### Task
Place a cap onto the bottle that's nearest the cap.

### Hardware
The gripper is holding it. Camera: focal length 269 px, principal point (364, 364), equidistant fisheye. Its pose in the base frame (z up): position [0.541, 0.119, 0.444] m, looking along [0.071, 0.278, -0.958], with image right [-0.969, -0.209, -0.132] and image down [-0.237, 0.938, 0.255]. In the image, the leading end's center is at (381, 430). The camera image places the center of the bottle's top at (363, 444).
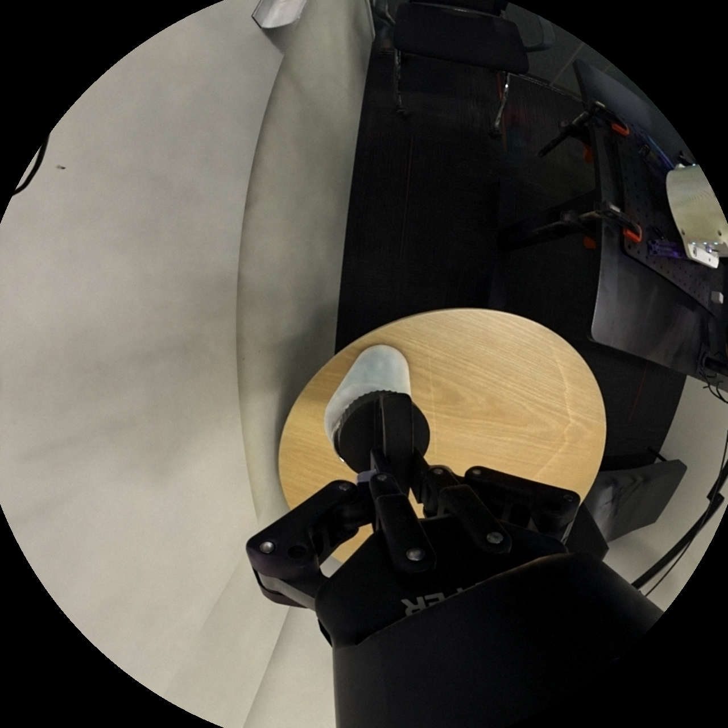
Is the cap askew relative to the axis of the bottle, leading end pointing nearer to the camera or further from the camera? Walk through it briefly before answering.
Leading end at (381, 430)
50 mm back along its center line: (394, 462)
If it were straight, that would be at (375, 467)
The difference has a component of 7.7 px nearer to the camera
At about 1.25 px/mm, that's 7.7 / 1.25 = 6.2 mm
Its tail end leans asin(6.2 / 50) = 7° that way, so its leading end points further from the camera
Answer: further
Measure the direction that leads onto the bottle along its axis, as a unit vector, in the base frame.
[0.00, 0.00, -1.00]
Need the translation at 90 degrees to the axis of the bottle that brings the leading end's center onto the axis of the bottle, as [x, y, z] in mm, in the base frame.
[11.5, 24.8, 0.0]
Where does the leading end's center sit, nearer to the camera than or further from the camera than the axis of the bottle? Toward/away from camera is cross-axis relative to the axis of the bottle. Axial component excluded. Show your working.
Leading end at (381, 430), bottle at (363, 444)
Gap along the axis ≈ 11.3 mm
Pushed straight on, it lands at (382, 424)
Its miss has a component of 24.1 px nearer to the camera
Scale that way ≈ 0.99 px/mm
Offset = 24.1 / 0.99 = 24.3 mm
Answer: nearer
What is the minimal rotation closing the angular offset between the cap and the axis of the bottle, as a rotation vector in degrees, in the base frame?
[-8, 12, 0]
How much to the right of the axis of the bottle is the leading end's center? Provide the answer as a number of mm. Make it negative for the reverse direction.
12.7
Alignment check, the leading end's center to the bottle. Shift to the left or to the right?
left
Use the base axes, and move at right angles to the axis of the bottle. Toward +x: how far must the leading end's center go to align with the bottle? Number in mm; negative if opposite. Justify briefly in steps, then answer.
Move to the right ≈ -12.7 mm, along [-1.00, -0.05, 0.00]
Move further from the camera ≈ 24.2 mm, along [-0.05, 1.00, 0.00]
x: -12.7 × -1.0 + 24.2 × -0.05 = 11.5 mm
Answer: 11.5
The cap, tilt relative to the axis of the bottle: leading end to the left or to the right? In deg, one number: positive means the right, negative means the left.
-12
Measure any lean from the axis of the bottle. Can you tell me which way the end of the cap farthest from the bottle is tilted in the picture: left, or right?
Right
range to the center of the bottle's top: 24.0 cm
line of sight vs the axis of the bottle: 33°
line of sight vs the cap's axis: 26°
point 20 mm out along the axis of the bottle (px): (359, 457)
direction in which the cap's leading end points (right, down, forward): [-0.10, -0.17, 0.98]
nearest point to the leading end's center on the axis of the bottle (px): (361, 451)
